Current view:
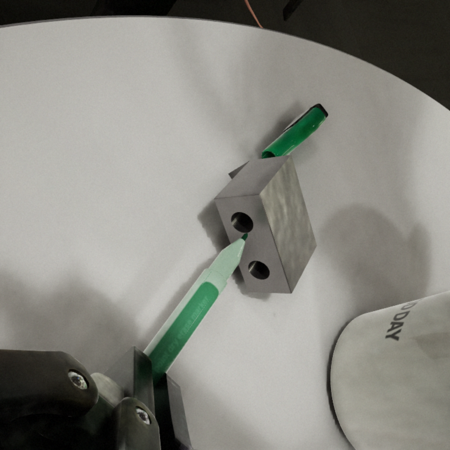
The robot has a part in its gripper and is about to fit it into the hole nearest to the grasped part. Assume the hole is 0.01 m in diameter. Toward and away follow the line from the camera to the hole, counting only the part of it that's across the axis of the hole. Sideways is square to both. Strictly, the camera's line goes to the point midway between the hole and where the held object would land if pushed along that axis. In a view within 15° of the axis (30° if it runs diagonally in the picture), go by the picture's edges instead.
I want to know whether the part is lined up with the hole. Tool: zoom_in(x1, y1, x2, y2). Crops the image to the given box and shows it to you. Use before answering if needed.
zoom_in(180, 180, 300, 300)
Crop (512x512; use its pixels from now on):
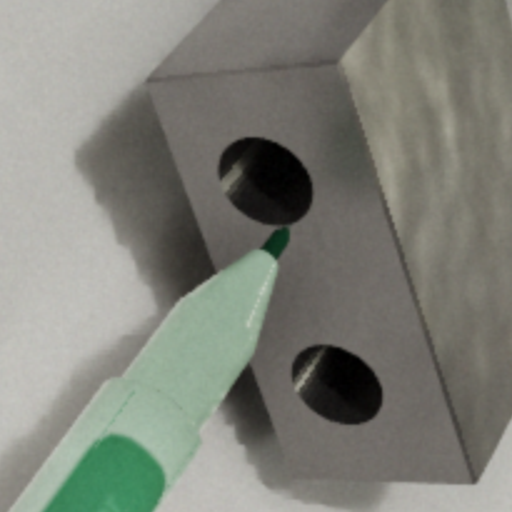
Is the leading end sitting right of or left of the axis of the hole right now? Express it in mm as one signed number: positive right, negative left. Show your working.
Leading end at (291, 223), hole at (265, 182)
Gap along the axis ≈ 4.4 mm
Pushed straight in, it lands at (309, 198)
Its miss has a component of 45.1 px right
Scale that way ≈ 10.41 px/mm
Offset = 45.1 / 10.41 = 4.3 mm
=> 4.3
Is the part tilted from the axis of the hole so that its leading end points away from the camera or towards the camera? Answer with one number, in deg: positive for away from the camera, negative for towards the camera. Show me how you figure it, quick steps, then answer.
Leading end at (291, 223)
30 mm back along its center line: (121, 460)
If it were straight, that would be at (147, 415)
The difference has a component of 62.0 px away from the camera
At about 7.75 px/mm, that's 62.0 / 7.75 = 8.0 mm
Its rear end leans asin(8.0 / 30) = 15° that way, so its leading end points towards the camera
=> -15
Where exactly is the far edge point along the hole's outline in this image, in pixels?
(242, 212)
